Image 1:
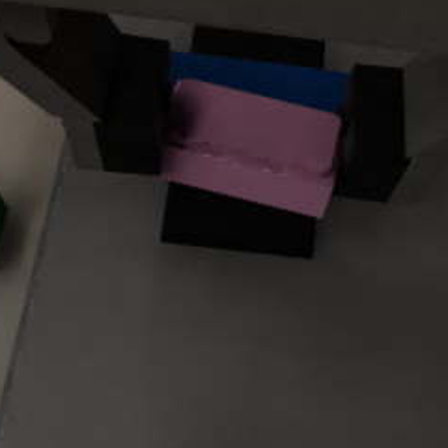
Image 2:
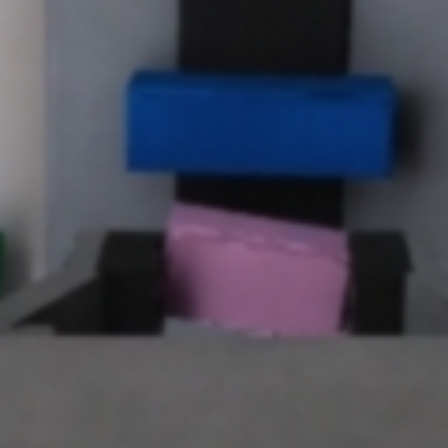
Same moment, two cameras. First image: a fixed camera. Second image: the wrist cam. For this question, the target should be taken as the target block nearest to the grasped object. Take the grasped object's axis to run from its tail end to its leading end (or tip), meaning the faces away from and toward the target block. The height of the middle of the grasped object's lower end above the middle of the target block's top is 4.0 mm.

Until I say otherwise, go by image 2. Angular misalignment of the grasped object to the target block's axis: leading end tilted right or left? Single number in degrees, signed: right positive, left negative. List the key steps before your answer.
Leading end at (256, 261)
10 mm back along its center line: (255, 285)
If it were straight, that would be at (254, 292)
The difference has a component of 0.4 px right
At about 6.01 px/mm, that's 0.4 / 6.01 = 0.1 mm
Its tail end leans asin(0.1 / 10) = 1° that way, so its leading end points left
Answer: -1
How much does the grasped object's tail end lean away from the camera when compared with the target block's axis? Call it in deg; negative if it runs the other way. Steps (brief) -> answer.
If it were straight, the grasped object would be seen about 29° from end-on
It's seen about 21° from end-on
Its tail end leans 29 - 21 = 8° toward the camera, so its leading end points away from the camera
Answer: -8
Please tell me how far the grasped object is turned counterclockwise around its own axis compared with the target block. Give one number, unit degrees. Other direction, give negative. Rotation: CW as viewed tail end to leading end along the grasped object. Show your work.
Across its leading end, its midline runs from (166, 246) to (345, 277)
Matched to the target block, that would run from (165, 260) to (347, 263)
So it's rolled about 9° clockwise
Answer: -9
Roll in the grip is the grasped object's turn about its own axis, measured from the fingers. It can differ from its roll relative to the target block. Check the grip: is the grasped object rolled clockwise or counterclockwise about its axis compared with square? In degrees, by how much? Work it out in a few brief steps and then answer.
Across its leading end, its midline runs from (166, 246) to (345, 277)
Square in the fingers, that would run from (165, 261) to (347, 262)
So it's rolled about 10° clockwise
Answer: Clockwise, 10°
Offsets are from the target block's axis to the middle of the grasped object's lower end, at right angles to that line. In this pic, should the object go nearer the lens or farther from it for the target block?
Nearer
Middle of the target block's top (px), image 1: (255, 86)
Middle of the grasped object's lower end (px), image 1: (247, 164)
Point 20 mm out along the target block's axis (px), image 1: (265, 15)
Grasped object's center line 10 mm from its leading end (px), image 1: (253, 128)
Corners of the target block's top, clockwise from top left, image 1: (151, 46), (365, 73), (363, 128), (140, 100)
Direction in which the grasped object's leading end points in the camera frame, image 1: [-0.09, 0.49, 0.87]
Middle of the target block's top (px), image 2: (260, 137)
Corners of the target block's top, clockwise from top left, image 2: (130, 95), (392, 103), (388, 178), (129, 171)
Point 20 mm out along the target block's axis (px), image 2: (257, 187)
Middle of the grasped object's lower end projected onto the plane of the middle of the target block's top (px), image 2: (257, 250)
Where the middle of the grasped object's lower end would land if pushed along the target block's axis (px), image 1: (246, 175)
